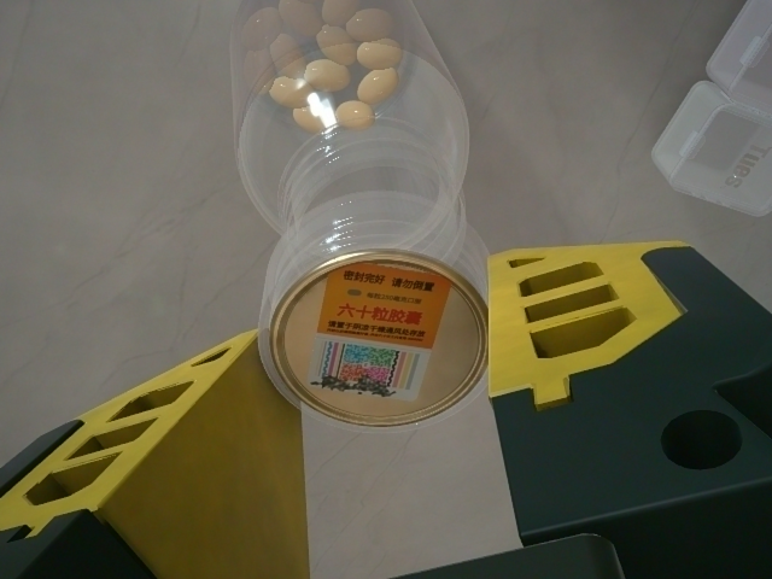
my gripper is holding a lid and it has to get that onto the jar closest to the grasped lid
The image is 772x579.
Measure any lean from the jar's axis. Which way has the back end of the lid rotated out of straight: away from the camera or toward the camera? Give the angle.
Toward the camera, 5°
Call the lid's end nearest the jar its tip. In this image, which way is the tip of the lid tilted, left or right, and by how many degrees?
Right, 7 degrees
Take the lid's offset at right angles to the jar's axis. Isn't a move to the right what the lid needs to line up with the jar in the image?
Yes
